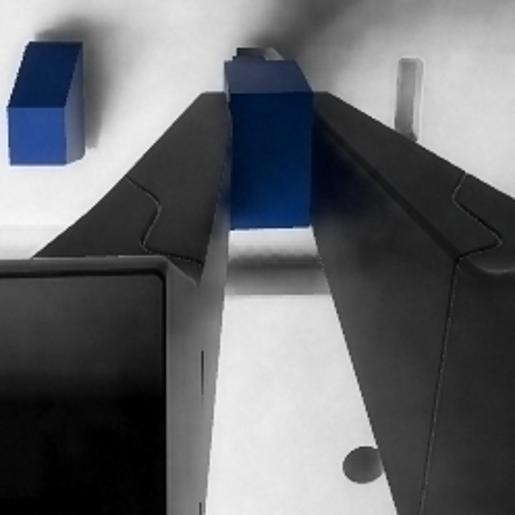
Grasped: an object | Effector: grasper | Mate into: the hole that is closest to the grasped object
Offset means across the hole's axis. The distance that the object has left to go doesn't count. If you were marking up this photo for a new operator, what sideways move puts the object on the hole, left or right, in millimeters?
Right, 1.9 mm
